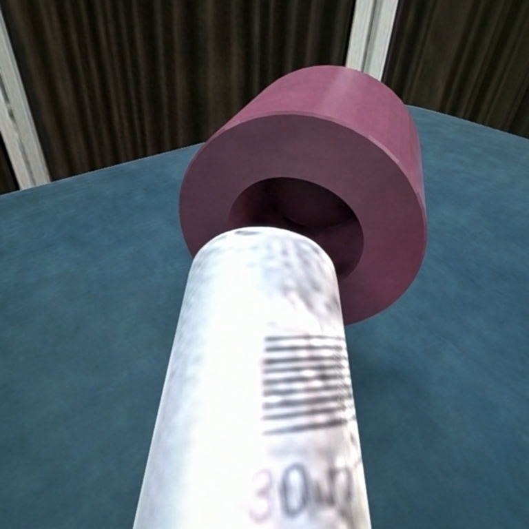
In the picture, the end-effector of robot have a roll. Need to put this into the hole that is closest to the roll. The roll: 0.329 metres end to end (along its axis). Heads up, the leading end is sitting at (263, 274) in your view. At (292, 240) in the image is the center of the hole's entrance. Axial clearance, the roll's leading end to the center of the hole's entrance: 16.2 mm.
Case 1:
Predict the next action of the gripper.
Tilt the roll's back end 17° to the left and 7° toward the viewer, pivoting on its leading end. Shift the roll 3.6 mm to the right and 1.7 mm toward the viewer. Then slide it straight in.
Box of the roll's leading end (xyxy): [193, 224, 333, 313]
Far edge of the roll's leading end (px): (245, 311)
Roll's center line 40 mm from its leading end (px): (255, 443)
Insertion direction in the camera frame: [0.27, -0.58, 0.77]
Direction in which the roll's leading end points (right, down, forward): [0.03, -0.75, 0.66]
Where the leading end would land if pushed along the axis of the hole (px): (279, 239)
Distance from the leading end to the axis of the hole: 4.0 mm
